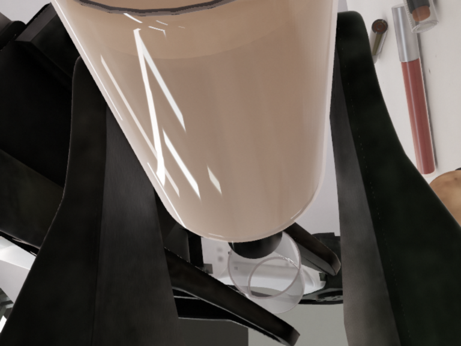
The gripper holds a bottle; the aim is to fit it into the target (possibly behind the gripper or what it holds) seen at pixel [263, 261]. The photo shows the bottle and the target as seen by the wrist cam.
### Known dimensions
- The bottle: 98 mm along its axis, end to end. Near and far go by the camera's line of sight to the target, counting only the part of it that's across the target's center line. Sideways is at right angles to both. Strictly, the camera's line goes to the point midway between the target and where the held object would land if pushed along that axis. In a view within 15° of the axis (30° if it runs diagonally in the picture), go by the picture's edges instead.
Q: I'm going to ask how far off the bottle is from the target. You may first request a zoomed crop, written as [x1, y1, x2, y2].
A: [190, 136, 400, 346]
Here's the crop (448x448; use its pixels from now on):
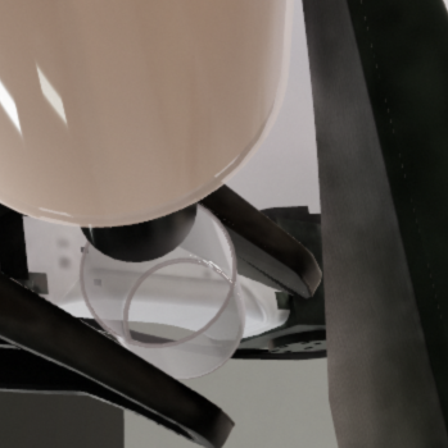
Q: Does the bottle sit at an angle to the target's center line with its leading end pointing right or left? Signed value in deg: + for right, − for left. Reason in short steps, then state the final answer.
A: Leading end at (137, 209)
30 mm back along its center line: (114, 102)
If it were straight, that would be at (87, 111)
The difference has a component of 27.7 px right
At about 9.06 px/mm, that's 27.7 / 9.06 = 3.1 mm
Its tail end leans asin(3.1 / 30) = 6° that way, so its leading end points left
Answer: -6
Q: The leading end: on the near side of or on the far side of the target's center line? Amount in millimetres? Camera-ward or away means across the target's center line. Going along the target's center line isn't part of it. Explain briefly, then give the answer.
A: Leading end at (137, 209), target at (156, 267)
Gap along the axis ≈ 11.2 mm
Pushed straight in, it lands at (151, 237)
Its miss has a component of 29.2 px to the far side
Scale that way ≈ 6.59 px/mm
Offset = 29.2 / 6.59 = 4.4 mm
Answer: 4.4 mm to the far side
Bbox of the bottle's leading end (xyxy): [78, 155, 197, 266]
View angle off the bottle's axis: 24°
